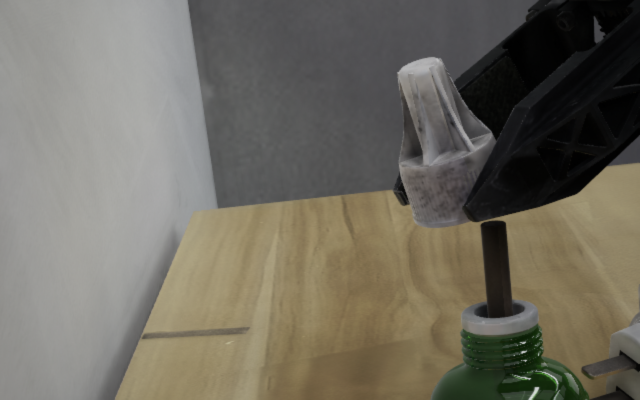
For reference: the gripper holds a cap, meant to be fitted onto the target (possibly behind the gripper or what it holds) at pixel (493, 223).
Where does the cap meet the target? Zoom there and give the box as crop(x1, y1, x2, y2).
crop(360, 80, 580, 300)
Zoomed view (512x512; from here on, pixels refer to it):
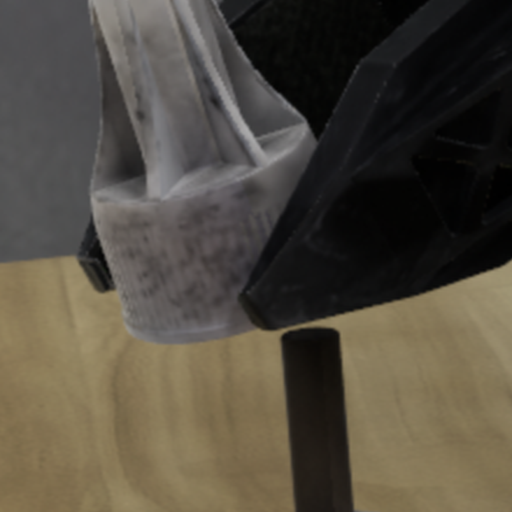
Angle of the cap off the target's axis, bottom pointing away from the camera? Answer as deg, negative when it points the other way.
+7
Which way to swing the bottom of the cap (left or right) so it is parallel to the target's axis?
left
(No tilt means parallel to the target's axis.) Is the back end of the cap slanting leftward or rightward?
It slants leftward.
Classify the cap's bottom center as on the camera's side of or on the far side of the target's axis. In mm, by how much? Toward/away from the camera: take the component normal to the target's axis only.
camera's side, 2.5 mm
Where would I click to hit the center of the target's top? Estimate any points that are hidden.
[309, 333]
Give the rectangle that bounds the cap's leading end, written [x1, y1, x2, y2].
[125, 238, 358, 345]
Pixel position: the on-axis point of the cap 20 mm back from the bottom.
[190, 133]
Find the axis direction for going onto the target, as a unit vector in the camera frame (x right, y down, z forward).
[0.11, 0.97, 0.21]
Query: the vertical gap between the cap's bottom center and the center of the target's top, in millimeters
6.4 mm
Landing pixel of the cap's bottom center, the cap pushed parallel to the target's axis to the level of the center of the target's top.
[246, 344]
